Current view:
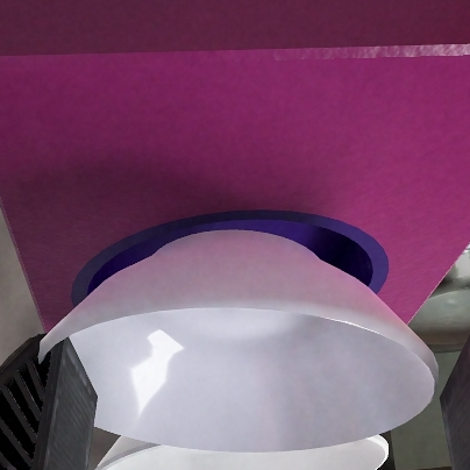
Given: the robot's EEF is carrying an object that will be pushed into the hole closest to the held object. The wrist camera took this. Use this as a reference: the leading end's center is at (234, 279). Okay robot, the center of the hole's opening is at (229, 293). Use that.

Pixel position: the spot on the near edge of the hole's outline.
(220, 221)
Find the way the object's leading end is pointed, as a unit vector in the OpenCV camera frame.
[0.05, -0.85, 0.52]
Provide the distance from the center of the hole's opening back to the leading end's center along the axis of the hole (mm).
6.0
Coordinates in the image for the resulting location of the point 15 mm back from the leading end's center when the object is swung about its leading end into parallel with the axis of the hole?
(243, 351)
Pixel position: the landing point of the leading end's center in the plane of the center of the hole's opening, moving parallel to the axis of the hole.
(231, 252)
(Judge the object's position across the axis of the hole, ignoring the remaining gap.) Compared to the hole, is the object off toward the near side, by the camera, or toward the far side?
Toward the near side, 19.0 mm.
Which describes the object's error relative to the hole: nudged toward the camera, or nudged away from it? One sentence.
It's nudged toward the camera.
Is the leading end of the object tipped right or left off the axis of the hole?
Right
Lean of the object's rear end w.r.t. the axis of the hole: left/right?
Left
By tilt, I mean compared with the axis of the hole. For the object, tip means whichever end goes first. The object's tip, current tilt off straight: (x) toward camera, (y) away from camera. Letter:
y
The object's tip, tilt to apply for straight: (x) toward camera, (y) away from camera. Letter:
x
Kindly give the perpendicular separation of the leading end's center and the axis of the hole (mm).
19.1
